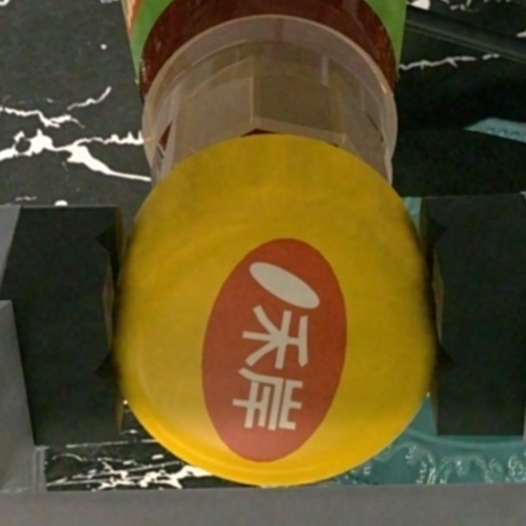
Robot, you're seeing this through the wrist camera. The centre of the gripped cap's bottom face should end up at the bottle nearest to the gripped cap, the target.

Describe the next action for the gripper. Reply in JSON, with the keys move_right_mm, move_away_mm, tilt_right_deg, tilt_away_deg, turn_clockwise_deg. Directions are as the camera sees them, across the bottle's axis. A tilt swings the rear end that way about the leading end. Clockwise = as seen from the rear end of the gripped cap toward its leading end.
{"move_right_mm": 0.2, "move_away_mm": -2.0, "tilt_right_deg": 0, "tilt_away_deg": 12, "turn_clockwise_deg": 0}
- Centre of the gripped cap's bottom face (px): [272, 273]
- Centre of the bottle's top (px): [272, 218]
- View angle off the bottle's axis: 35°
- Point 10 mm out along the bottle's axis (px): [274, 274]
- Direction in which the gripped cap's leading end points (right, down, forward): [0.03, -0.31, 0.95]
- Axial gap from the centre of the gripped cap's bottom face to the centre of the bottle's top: 7.3 mm
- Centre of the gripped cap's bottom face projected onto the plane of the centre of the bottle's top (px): [271, 233]
